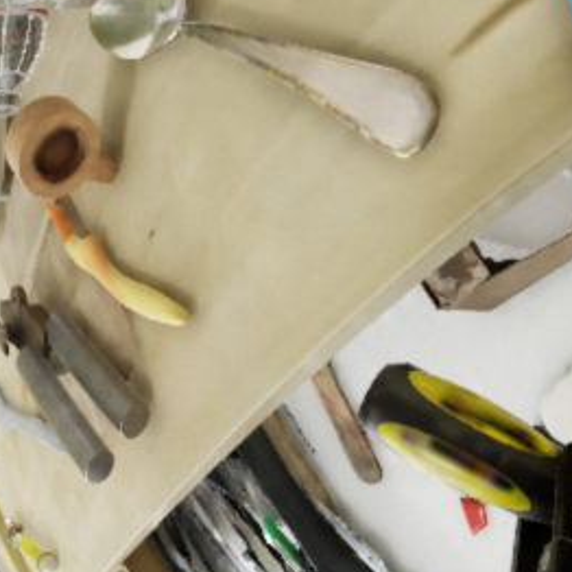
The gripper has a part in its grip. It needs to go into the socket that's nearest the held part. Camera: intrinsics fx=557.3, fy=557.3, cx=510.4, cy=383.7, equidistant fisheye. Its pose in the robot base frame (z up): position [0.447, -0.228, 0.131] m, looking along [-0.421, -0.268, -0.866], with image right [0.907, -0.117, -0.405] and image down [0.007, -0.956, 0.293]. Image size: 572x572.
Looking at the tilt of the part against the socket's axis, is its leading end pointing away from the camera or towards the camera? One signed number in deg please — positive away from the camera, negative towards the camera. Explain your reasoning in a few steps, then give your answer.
If it were straight, the part would be seen about 69° from end-on
It's seen about 79° from end-on
Its tail end leans 79 - 69 = 10° away from the camera, so its leading end points towards the camera
Answer: -10

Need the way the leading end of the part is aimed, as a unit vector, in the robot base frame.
[-0.79, 0.57, 0.24]

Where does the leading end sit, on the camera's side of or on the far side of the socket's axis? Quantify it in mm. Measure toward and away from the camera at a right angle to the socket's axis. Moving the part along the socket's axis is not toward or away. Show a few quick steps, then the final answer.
Leading end at (371, 389), socket at (60, 155)
Gap along the axis ≈ 180.0 mm
Pushed straight in, it lands at (102, 150)
Its miss has a component of 27.3 px away from the camera
Scale that way ≈ 1.75 px/mm
Offset = 27.3 / 1.75 = 15.6 mm
Answer: 15.6 mm to the far side

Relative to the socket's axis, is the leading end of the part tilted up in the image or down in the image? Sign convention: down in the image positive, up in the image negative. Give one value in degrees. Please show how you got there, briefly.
Leading end at (371, 389)
50 mm back along its center line: (524, 473)
If it were straight, that would be at (509, 499)
The difference has a component of 31.9 px up in the image
At about 3.6 px/mm, that's 31.9 / 3.6 = 8.9 mm
Its tail end leans asin(8.9 / 50) = 10° that way, so its leading end points down in the image
Answer: 10

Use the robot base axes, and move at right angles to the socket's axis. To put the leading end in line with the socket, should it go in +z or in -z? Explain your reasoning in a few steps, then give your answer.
Move down in the image ≈ 15.1 mm, along [-0.46, -0.60, 0.65]
Move away from the camera ≈ -15.6 mm, along [-0.40, -0.52, -0.76]
z: 15.1 × 0.65 + -15.6 × -0.76 = 21.7 mm
Answer: +z

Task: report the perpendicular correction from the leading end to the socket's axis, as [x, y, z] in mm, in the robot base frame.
[-0.7, -0.9, 21.6]
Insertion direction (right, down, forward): [-0.79, -0.59, 0.17]
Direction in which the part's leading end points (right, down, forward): [-0.88, -0.48, -0.02]
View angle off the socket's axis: 30 degrees
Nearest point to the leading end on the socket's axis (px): (319, 418)
